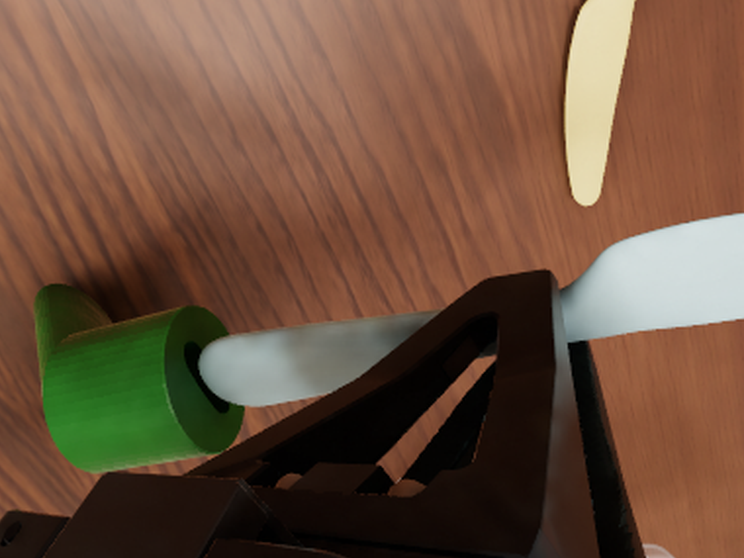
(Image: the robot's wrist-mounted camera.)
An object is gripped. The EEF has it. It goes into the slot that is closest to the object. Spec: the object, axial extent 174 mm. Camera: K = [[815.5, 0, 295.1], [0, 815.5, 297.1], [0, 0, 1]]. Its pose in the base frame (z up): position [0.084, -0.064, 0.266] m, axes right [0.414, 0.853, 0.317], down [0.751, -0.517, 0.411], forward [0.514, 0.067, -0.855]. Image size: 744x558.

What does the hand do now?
Tilt the object's rear end 10.4 degrees away from the viewer, pivoting on its leading end. Then guide it straight in.
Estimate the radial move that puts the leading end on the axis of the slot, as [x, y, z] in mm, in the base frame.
[0.2, 0.1, -0.1]
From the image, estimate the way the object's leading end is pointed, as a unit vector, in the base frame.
[0.09, -0.74, -0.66]
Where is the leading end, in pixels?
(207, 377)
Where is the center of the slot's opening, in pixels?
(207, 378)
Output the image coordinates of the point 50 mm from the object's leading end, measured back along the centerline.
(375, 349)
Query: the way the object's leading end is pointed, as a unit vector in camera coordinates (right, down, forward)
[-0.81, 0.18, 0.56]
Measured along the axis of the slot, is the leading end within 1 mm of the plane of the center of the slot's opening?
yes
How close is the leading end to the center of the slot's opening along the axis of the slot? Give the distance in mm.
0.2 mm
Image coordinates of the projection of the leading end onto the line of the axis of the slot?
(208, 378)
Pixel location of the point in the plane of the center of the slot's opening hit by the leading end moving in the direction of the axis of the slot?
(207, 378)
